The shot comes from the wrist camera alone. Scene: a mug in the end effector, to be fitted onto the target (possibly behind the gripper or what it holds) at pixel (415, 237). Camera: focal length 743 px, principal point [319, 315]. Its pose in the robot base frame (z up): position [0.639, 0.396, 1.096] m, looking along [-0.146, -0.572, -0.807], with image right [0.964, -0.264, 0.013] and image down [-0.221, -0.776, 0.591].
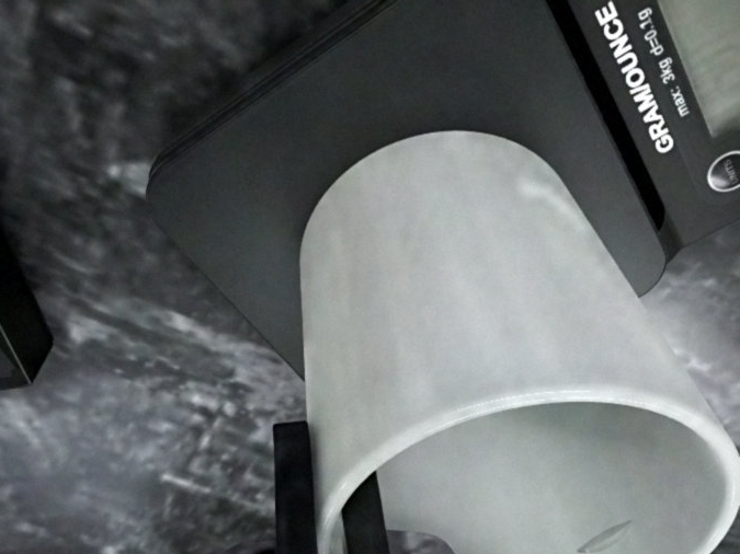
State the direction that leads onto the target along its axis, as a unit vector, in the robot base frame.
[0.00, 0.00, -1.00]

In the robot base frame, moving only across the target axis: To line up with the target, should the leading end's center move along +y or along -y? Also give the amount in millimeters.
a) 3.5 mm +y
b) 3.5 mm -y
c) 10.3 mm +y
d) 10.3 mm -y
b

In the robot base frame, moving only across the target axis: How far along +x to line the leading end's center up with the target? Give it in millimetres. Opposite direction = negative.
-4.8

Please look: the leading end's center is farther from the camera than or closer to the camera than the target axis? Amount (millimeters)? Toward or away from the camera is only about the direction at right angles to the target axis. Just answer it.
Closer, 3.4 mm

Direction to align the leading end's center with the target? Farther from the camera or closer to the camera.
Farther

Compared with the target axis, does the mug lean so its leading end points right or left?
Left

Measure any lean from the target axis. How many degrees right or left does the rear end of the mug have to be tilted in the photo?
2° left.

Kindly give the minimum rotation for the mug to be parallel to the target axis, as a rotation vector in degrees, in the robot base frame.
[-4, -2, 0]

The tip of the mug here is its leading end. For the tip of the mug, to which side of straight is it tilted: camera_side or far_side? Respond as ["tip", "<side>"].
["tip", "camera_side"]
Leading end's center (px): [436, 254]
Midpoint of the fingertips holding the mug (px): [322, 452]
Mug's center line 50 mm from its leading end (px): [473, 374]
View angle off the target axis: 31°
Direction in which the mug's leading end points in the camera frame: [-0.06, -0.63, 0.77]
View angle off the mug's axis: 37°
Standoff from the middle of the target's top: 17.9 mm
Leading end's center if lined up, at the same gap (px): [422, 268]
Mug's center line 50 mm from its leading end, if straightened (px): [465, 365]
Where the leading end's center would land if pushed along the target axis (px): [428, 224]
